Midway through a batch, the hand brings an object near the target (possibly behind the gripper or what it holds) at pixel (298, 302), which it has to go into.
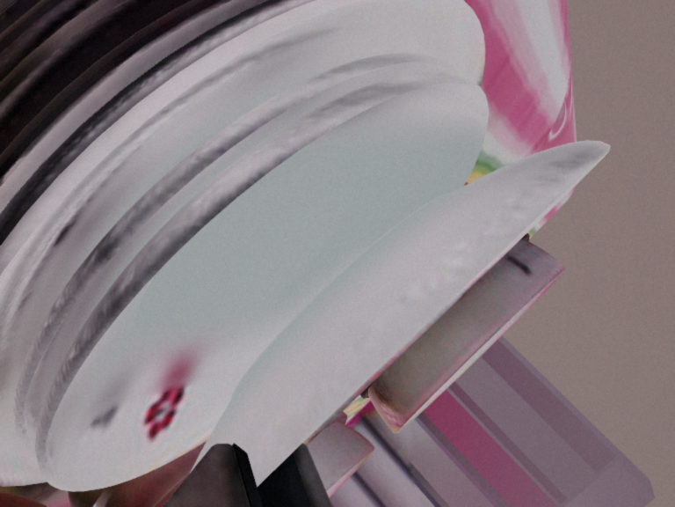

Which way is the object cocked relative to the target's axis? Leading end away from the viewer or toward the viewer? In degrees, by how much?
toward, 6°
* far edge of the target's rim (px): [337, 336]
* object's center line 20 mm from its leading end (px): [394, 352]
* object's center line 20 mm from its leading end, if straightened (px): [393, 352]
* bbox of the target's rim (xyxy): [48, 86, 484, 487]
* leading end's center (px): [345, 301]
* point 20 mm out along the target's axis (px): [344, 353]
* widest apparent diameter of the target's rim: 568 px
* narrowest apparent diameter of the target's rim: 171 px
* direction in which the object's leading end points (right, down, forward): [-0.68, -0.71, 0.19]
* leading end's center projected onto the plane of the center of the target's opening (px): [324, 278]
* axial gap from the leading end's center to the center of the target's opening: 9.2 mm
